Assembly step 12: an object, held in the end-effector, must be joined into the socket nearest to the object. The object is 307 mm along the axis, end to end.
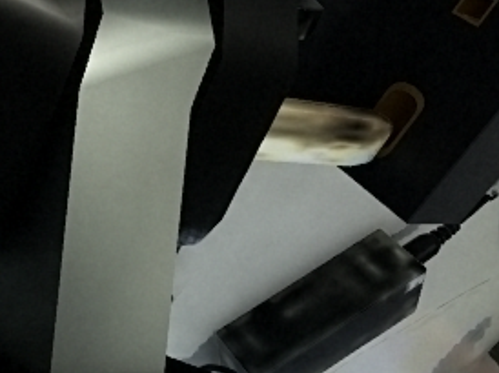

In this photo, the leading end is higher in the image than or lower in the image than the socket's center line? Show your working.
Leading end at (376, 139), socket at (389, 120)
Gap along the axis ≈ 1.0 mm
Pushed straight in, it lands at (377, 139)
Its miss has a component of 21.0 px down in the image
Scale that way ≈ 3.13 px/mm
Offset = 21.0 / 3.13 = 6.7 mm
Answer: Lower
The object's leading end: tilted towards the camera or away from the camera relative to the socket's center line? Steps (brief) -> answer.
If it were straight, the object would be seen about 28° from end-on
It's seen about 32° from end-on
Its back end leans 32 - 28 = 4° away from the camera, so its leading end points towards the camera
Answer: Towards
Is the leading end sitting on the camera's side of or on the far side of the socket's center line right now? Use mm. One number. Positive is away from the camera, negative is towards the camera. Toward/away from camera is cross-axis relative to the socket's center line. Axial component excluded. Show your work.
Leading end at (376, 139), socket at (389, 120)
Gap along the axis ≈ 1.0 mm
Pushed straight in, it lands at (377, 139)
Its miss has a component of 7.7 px away from the camera
Scale that way ≈ 3.11 px/mm
Offset = 7.7 / 3.11 = 2.5 mm
Answer: 2.5
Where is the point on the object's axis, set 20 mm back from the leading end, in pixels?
(337, 135)
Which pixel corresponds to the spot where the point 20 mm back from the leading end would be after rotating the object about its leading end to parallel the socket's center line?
(341, 135)
